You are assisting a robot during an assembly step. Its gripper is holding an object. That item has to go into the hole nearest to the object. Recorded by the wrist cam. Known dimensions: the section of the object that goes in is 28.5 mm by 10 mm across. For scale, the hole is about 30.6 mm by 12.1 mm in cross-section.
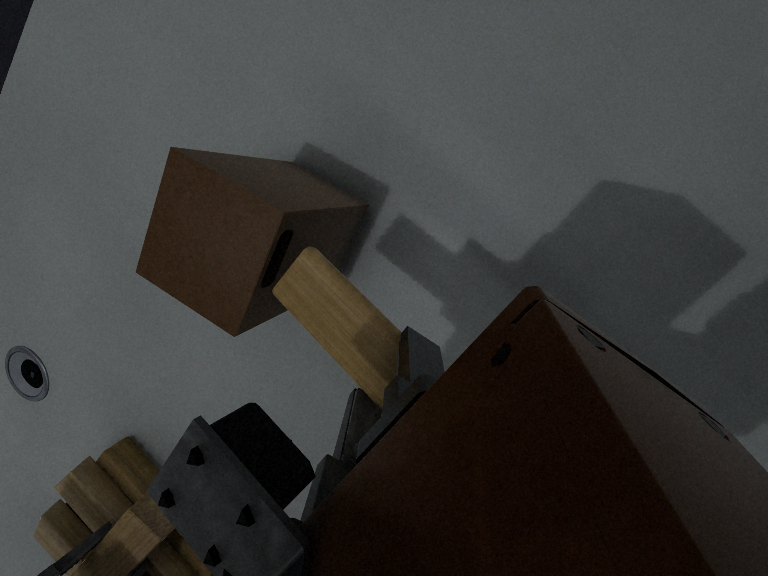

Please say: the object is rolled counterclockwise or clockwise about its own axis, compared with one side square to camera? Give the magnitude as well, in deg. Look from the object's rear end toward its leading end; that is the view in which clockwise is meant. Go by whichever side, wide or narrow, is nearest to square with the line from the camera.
Counterclockwise, 19.5°
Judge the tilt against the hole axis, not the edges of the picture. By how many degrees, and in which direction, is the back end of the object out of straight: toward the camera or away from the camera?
4.8°, toward the camera
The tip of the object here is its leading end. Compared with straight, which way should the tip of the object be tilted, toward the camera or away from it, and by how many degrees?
Toward the camera, 4.8°
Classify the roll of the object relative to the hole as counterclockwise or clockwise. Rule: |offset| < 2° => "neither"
Clockwise
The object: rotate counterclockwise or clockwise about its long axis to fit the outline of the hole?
Counterclockwise
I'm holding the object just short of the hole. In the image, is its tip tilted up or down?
Up
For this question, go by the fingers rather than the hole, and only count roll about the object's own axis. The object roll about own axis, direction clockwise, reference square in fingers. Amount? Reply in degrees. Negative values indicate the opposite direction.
10.5
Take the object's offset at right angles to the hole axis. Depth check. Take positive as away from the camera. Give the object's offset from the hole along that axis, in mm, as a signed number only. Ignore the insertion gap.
-3
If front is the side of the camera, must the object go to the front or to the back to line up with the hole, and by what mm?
To the back, 3 mm.
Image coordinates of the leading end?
[292, 269]
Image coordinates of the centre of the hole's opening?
[277, 259]
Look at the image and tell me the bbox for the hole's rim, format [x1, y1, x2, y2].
[261, 229, 293, 287]
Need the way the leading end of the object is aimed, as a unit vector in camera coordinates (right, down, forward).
[-0.70, -0.67, 0.26]
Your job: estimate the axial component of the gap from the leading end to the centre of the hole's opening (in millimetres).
10 mm
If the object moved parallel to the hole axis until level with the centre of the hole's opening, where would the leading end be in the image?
[274, 258]
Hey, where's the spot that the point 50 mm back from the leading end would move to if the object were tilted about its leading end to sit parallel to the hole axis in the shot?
[386, 326]
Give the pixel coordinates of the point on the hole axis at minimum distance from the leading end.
[294, 269]
